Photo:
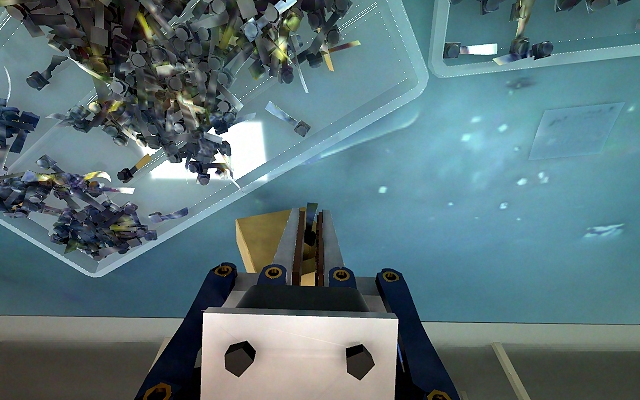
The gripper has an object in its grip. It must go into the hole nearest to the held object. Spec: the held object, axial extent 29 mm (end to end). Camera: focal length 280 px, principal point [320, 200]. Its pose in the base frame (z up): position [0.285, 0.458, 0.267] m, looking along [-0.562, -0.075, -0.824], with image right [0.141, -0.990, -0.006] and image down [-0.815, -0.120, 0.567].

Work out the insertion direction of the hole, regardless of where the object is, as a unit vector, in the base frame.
[-1.00, -0.01, 0.00]
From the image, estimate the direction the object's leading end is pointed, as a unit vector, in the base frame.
[-1.00, 0.01, 0.05]
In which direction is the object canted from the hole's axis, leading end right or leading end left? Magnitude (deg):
left, 1°
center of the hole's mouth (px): [305, 251]
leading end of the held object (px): [309, 242]
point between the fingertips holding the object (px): [310, 227]
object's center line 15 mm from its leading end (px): [312, 221]
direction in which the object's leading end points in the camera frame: [-0.15, 0.84, 0.52]
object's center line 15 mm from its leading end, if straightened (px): [312, 222]
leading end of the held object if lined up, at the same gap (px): [306, 240]
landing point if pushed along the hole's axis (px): [307, 253]
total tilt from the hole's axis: 3°
